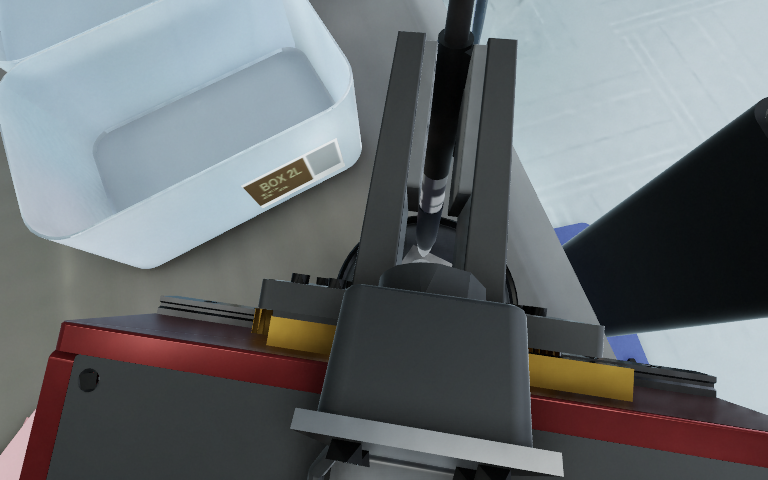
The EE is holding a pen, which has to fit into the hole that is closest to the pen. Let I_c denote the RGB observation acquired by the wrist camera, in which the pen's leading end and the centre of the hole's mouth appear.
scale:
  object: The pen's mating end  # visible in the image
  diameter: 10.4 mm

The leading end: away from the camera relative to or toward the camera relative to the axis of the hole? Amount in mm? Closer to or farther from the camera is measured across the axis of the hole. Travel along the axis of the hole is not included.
Away, 6 mm
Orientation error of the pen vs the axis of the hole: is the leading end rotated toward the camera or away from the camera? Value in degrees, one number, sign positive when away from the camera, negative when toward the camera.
7
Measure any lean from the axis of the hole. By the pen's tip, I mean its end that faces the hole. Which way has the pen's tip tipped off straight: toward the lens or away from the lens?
Away from the lens, by 7°.
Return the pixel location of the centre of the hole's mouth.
x=421, y=271
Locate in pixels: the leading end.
x=423, y=254
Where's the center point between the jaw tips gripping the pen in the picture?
x=450, y=73
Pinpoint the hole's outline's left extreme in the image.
x=407, y=268
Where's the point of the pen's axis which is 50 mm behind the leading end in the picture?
x=430, y=206
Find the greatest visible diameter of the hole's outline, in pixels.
28 px
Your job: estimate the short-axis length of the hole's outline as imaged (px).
24 px
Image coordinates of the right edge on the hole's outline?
x=435, y=273
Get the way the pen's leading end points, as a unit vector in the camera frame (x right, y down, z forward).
[0.03, 0.46, 0.89]
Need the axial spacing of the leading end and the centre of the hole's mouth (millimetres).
8 mm
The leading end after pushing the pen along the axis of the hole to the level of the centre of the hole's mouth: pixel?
x=422, y=262
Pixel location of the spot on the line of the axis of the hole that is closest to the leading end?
x=422, y=264
